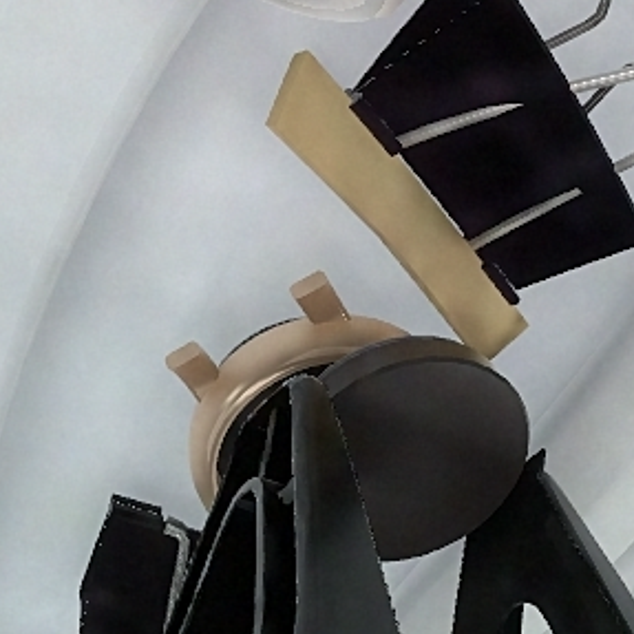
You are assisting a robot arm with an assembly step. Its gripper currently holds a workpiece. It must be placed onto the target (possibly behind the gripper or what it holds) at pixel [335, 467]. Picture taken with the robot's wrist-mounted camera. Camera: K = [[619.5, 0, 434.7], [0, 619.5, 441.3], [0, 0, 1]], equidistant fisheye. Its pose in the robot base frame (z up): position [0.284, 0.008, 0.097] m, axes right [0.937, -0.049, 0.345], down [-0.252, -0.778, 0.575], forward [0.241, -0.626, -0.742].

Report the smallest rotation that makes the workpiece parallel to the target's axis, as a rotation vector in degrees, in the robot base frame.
[0, 0, 0]

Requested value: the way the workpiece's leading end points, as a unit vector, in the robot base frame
[0.00, 0.00, -1.00]

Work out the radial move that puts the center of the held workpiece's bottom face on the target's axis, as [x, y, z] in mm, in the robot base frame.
[-9.3, -3.0, 0.0]

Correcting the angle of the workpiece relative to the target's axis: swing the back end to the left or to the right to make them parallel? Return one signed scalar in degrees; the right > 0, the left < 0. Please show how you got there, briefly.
Leading end at (399, 442)
10 mm back along its center line: (423, 487)
If it were straight, that would be at (422, 487)
The difference has a component of 0.3 px to the right
At about 7.74 px/mm, that's 0.3 / 7.74 = 0.0 mm
Its back end leans asin(0.0 / 10) = 0° that way
Answer: 0
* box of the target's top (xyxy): [199, 345, 462, 563]
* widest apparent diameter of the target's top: 270 px
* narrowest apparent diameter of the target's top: 210 px
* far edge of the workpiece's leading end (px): (428, 517)
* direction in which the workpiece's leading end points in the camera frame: [-0.35, -0.58, 0.74]
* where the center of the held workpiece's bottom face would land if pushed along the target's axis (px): (395, 434)
